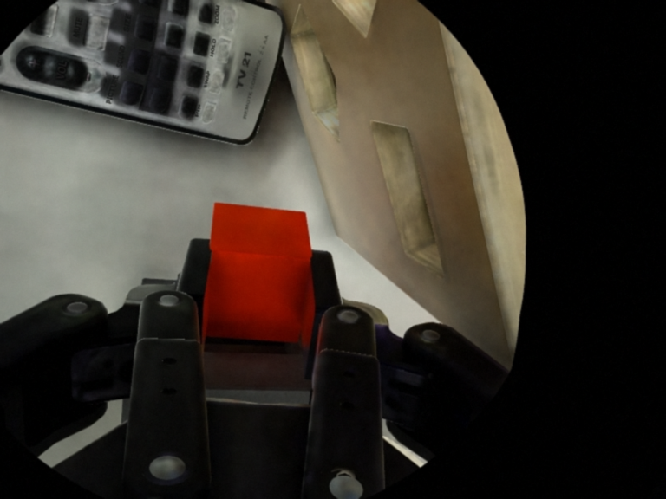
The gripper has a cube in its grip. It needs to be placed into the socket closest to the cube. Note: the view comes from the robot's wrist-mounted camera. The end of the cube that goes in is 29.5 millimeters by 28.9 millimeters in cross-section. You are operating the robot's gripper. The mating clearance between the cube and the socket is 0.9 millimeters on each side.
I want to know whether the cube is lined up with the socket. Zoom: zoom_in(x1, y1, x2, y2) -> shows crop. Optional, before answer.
zoom_in(120, 140, 370, 390)
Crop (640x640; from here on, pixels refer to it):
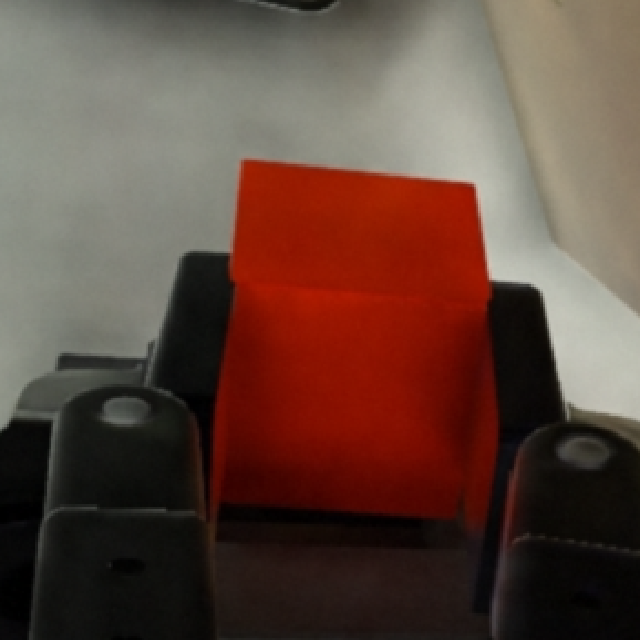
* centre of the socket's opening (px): [329, 496]
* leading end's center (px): [333, 437]
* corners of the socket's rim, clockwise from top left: [203, 448], [428, 458], [469, 550], [211, 542]
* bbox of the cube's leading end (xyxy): [208, 360, 456, 521]
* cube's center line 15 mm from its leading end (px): [348, 335]
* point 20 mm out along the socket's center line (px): [345, 345]
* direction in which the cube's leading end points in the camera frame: [-0.18, 0.85, 0.49]
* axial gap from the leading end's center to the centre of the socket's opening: 8.9 mm
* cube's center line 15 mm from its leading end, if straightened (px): [346, 320]
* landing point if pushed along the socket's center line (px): [326, 504]
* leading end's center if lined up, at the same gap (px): [336, 430]
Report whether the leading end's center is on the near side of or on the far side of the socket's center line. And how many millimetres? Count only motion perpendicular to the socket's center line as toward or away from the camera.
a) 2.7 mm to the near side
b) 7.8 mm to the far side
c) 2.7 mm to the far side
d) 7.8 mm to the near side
a
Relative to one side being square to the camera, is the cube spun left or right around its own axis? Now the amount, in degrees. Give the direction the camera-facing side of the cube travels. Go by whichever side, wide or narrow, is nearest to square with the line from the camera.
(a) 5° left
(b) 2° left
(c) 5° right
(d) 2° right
c
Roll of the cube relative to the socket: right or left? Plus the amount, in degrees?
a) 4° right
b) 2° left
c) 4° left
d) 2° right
c
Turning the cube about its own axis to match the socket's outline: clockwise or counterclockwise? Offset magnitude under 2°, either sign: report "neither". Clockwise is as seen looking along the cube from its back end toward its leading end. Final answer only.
counterclockwise
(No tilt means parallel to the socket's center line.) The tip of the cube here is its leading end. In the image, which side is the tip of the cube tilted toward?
Left
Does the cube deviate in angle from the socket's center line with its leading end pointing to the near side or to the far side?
far side
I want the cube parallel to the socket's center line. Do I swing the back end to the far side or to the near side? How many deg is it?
17° to the far side
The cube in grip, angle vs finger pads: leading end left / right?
left
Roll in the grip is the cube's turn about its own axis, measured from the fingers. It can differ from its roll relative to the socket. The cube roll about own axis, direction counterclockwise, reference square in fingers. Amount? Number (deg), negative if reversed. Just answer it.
2
